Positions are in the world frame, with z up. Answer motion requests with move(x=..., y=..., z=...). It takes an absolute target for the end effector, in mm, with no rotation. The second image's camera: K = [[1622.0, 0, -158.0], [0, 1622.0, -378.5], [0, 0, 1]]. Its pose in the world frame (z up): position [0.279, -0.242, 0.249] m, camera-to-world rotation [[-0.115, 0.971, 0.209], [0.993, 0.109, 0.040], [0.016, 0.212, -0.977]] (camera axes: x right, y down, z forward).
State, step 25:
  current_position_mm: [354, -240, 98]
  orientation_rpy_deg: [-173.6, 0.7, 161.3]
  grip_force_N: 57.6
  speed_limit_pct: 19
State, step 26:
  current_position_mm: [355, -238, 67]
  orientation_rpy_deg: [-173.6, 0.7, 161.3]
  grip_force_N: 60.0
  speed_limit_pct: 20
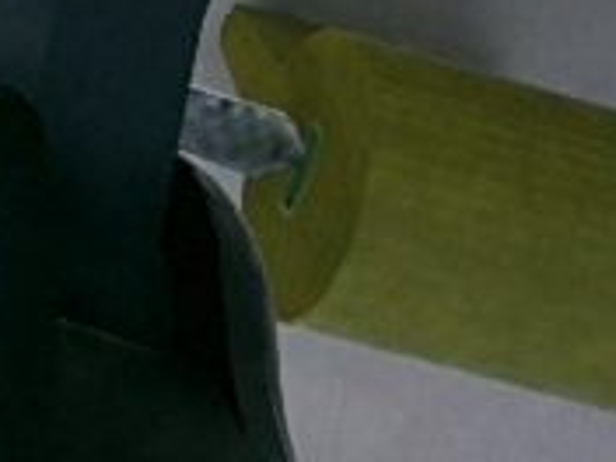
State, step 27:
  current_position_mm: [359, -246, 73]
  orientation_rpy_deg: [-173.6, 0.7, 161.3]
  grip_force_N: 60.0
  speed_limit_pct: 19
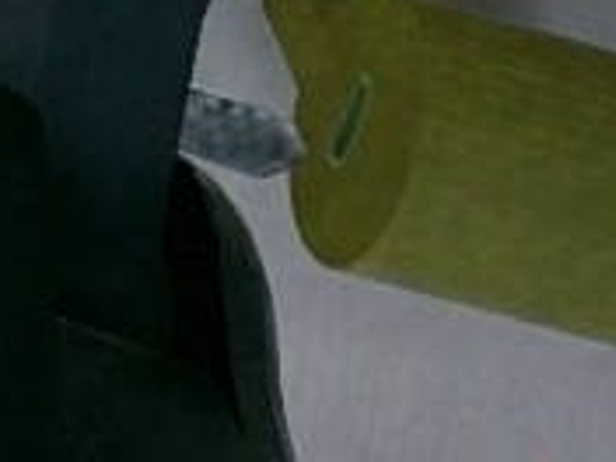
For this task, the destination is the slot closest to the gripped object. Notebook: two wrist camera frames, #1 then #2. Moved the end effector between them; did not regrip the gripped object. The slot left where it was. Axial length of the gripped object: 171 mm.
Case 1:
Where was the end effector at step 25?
[354, -240, 98]
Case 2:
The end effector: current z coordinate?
73 mm
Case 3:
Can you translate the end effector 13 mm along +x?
move(x=372, y=-246, z=73)
